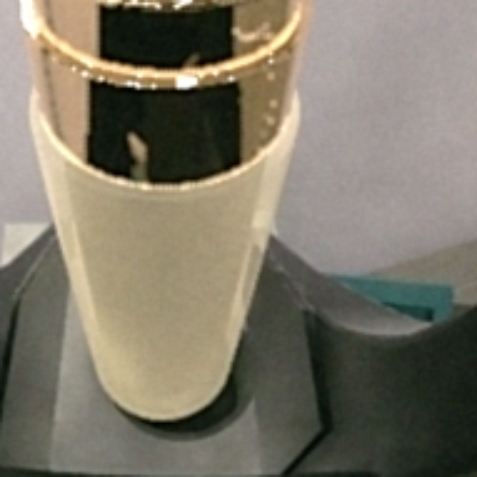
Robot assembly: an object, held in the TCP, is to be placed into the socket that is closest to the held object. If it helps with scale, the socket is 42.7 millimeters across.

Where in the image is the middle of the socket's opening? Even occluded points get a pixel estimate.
(181, 366)
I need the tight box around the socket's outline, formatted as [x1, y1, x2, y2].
[112, 305, 249, 433]
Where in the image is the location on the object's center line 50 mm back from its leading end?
(162, 283)
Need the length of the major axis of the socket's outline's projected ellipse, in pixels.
137 px
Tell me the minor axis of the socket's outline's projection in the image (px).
127 px
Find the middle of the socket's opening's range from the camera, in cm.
18.4 cm
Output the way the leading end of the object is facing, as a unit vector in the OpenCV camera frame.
[-0.03, 0.62, 0.78]
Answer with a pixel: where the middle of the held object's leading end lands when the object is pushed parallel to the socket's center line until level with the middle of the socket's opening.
(162, 357)
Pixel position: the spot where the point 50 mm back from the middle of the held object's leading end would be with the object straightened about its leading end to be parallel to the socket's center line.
(162, 285)
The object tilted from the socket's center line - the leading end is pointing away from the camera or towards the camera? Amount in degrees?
towards, 1°
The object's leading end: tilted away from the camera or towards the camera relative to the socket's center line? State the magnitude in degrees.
towards, 1°
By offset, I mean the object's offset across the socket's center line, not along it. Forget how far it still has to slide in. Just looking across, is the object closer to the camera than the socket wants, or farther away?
farther away
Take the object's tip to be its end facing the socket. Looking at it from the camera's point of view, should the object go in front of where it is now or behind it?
front
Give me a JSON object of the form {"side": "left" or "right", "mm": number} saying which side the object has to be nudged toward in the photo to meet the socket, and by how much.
{"side": "right", "mm": 6.0}
